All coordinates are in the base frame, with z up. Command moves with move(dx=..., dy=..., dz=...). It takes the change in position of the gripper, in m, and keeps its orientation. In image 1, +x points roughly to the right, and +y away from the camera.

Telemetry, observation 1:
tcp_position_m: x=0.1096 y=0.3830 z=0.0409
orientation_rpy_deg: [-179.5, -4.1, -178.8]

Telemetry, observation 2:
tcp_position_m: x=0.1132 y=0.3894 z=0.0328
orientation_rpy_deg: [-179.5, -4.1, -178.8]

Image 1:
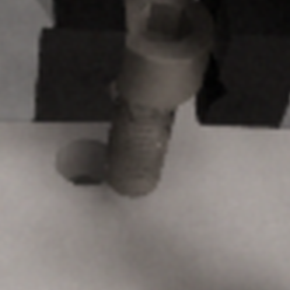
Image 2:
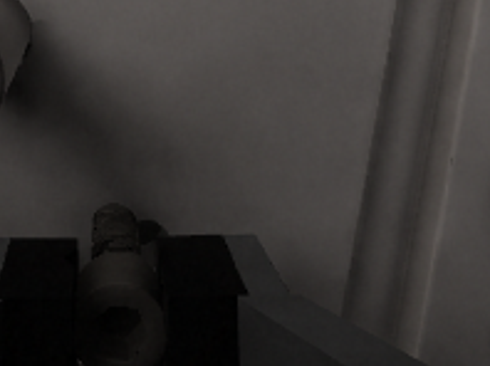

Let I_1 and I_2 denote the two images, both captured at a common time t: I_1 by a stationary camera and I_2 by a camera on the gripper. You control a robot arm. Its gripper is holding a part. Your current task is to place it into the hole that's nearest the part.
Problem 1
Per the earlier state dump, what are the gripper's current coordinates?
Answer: x=0.1132 y=0.3894 z=0.0328
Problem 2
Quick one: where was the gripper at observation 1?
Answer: x=0.1096 y=0.3830 z=0.0409
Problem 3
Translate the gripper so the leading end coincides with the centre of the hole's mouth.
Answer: move(dx=-0.0063, dy=0.0053, dz=-0.0029)
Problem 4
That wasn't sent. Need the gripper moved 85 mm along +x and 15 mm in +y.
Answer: move(dx=0.0850, dy=0.0150, dz=0.0000)
